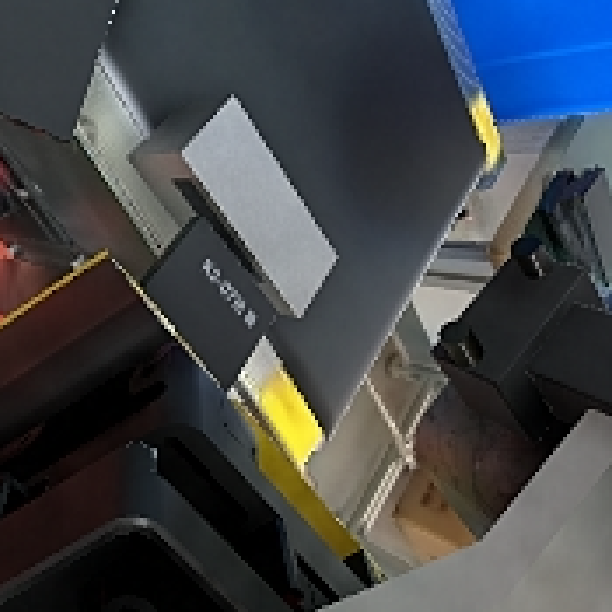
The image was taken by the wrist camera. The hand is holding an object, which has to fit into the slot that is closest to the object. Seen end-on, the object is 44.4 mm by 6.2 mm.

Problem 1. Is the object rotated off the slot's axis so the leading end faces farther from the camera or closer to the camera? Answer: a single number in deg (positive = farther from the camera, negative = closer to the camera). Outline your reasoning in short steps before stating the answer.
If it were straight, the object would be seen about 66° from end-on
It's seen about 62° from end-on
Its rear end leans 66 - 62 = 4° closer to the camera, so its leading end points farther from the camera
=> +4
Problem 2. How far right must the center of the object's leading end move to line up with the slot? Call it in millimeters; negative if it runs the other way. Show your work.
Leading end at (236, 264), slot at (219, 233)
Gap along the axis ≈ 5.5 mm
Pushed straight in, it lands at (245, 252)
Its miss has a component of 31.6 px right
Scale that way ≈ 3.0 px/mm
Offset = 31.6 / 3.0 = 10.5 mm
=> -10.5
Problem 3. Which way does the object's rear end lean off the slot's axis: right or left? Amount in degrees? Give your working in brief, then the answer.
Leading end at (236, 264)
20 mm back along its center line: (203, 311)
If it were straight, that would be at (201, 311)
The difference has a component of 1.0 px right
At about 3.25 px/mm, that's 1.0 / 3.25 = 0.3 mm
Its rear end leans asin(0.3 / 20) = 1° that way, so its leading end points left
=> 1 deg right
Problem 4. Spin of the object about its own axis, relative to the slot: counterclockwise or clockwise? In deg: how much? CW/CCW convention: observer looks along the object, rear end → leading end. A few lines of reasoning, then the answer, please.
Across its leading end, its midline runs from (196, 215) to (273, 310)
Matched to the slot, that would run from (201, 214) to (268, 309)
So it's rolled about 6° counterclockwise
=> 6 deg counterclockwise
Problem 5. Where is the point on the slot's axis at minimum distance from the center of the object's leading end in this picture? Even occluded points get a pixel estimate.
(210, 244)
